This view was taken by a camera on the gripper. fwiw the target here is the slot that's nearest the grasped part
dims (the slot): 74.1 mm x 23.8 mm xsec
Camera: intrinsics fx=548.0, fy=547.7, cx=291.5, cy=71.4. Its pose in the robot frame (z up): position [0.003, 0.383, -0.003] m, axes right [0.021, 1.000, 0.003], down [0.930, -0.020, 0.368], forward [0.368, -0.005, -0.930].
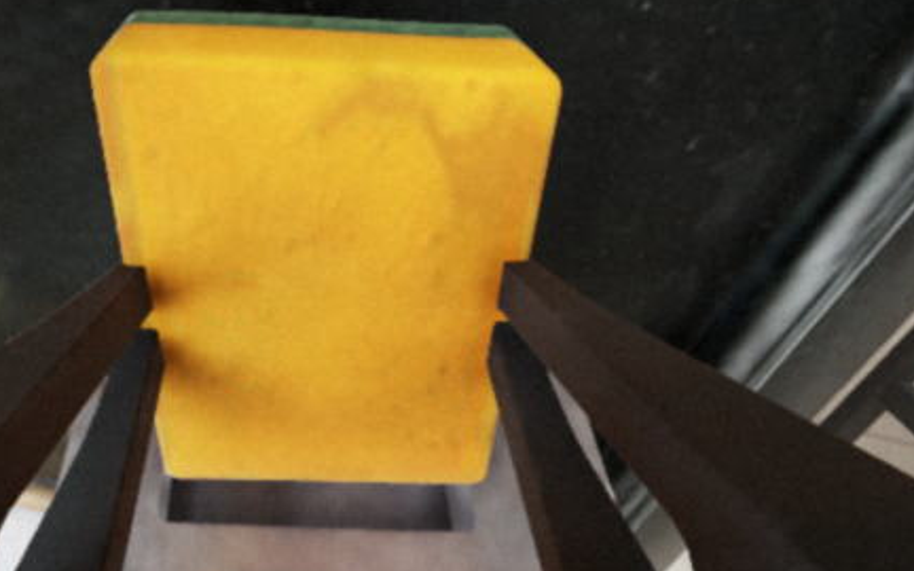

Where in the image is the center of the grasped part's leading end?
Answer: (322, 435)
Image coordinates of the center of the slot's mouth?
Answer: (316, 465)
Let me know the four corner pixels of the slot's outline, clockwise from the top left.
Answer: (172, 404), (456, 416), (477, 533), (153, 522)
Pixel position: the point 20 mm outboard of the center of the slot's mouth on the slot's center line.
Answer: (324, 440)
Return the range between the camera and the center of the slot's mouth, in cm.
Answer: 16.5 cm
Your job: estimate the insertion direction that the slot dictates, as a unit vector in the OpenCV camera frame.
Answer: [-0.06, 0.75, 0.66]
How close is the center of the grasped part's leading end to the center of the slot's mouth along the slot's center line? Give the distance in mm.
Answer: Unclear from nearly end-on: probably 0 to 16 mm. A side view would settle it.
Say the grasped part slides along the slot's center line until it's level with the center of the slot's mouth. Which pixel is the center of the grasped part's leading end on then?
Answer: (319, 444)
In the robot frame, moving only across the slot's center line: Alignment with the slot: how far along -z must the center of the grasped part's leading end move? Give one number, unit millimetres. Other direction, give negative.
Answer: -4.0
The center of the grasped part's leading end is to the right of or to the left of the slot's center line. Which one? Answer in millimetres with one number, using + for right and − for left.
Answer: 0.9
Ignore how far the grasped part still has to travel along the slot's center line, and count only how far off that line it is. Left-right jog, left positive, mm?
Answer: 0.9 mm
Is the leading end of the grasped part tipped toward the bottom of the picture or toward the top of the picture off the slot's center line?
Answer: down
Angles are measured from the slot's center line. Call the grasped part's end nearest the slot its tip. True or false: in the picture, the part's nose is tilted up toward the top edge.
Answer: False
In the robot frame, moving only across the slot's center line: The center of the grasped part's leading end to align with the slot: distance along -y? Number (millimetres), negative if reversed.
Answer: 1.0
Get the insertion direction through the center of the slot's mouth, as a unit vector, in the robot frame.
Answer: [0.94, -0.08, -0.34]
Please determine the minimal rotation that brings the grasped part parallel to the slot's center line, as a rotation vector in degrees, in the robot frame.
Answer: [0, 16, -4]
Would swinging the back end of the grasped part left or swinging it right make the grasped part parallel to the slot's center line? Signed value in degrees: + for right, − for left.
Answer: 4
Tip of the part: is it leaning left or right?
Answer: Right.
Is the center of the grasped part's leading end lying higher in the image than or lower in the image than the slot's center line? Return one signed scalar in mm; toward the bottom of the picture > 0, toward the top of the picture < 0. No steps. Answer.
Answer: -4.3
